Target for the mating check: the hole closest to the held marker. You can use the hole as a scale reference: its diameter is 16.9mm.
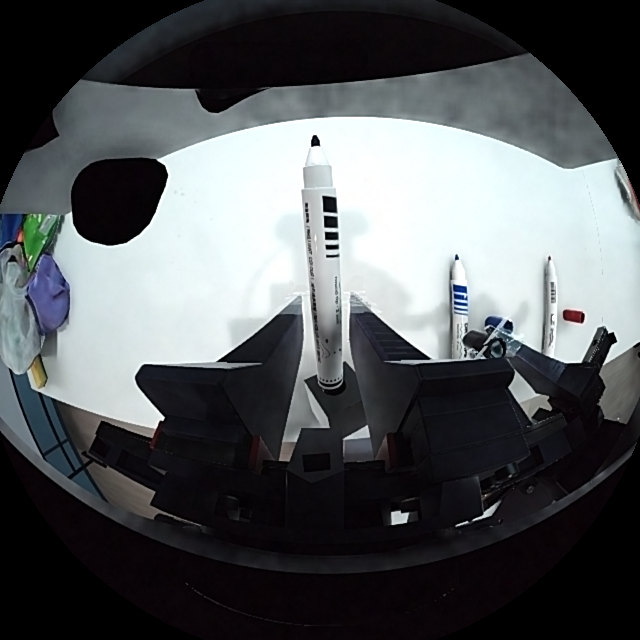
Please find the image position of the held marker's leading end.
[330, 385]
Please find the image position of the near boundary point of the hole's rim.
[335, 395]
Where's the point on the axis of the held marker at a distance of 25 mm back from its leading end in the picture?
[328, 355]
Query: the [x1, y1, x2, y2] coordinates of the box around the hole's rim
[321, 376, 346, 395]
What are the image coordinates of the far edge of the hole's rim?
[332, 376]
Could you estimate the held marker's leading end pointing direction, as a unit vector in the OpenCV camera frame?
[0.06, 0.85, 0.52]
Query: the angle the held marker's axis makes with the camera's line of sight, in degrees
43
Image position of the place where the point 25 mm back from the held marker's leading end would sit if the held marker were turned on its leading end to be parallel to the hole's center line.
[326, 357]
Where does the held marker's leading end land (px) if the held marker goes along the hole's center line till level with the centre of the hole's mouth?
[332, 396]
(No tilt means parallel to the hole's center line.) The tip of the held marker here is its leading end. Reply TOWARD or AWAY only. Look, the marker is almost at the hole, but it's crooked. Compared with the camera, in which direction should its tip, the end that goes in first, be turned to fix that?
AWAY
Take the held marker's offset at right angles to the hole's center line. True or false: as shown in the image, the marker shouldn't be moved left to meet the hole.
True
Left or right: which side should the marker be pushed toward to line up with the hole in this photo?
right
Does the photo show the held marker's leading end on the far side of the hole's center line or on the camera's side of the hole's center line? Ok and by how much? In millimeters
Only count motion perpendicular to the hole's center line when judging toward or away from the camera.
8.7 mm to the camera's side
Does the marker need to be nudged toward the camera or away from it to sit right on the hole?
Away from it
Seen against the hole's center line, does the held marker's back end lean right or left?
right
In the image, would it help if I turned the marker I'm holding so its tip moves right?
Yes
